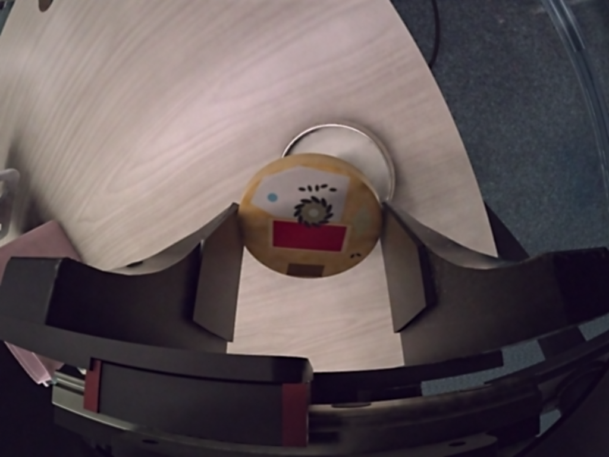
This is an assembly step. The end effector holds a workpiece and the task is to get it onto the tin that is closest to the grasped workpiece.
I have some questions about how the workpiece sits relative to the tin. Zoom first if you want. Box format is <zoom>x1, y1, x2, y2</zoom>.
<zoom>130, 70, 410, 350</zoom>
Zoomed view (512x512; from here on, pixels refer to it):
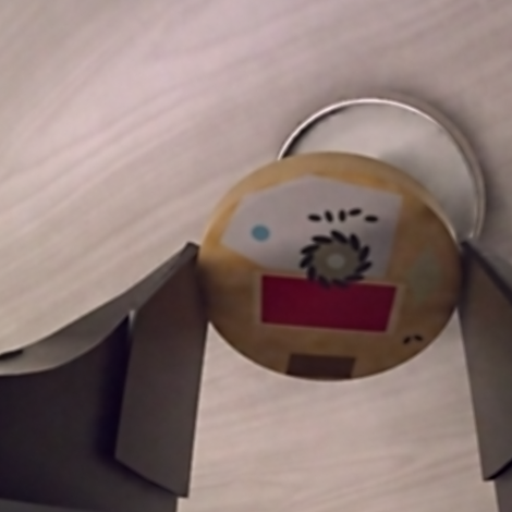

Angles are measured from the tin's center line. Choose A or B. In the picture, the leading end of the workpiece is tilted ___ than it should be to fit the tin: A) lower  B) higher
B

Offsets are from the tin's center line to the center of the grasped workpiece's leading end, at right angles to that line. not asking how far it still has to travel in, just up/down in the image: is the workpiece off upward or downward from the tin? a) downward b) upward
a

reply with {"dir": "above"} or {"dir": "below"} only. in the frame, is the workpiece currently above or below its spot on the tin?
{"dir": "below"}

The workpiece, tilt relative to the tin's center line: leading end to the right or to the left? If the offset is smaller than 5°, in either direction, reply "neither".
left

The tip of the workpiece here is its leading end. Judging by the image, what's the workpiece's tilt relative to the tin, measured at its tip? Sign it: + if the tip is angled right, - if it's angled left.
-13°

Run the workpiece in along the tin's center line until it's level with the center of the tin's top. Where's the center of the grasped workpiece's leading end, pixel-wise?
[350, 238]

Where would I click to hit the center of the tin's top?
[370, 206]

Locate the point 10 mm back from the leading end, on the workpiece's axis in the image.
[329, 294]

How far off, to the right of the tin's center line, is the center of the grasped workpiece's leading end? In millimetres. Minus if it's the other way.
-6.3

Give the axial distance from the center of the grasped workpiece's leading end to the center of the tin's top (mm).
27.1 mm

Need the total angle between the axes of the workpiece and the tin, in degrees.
20°
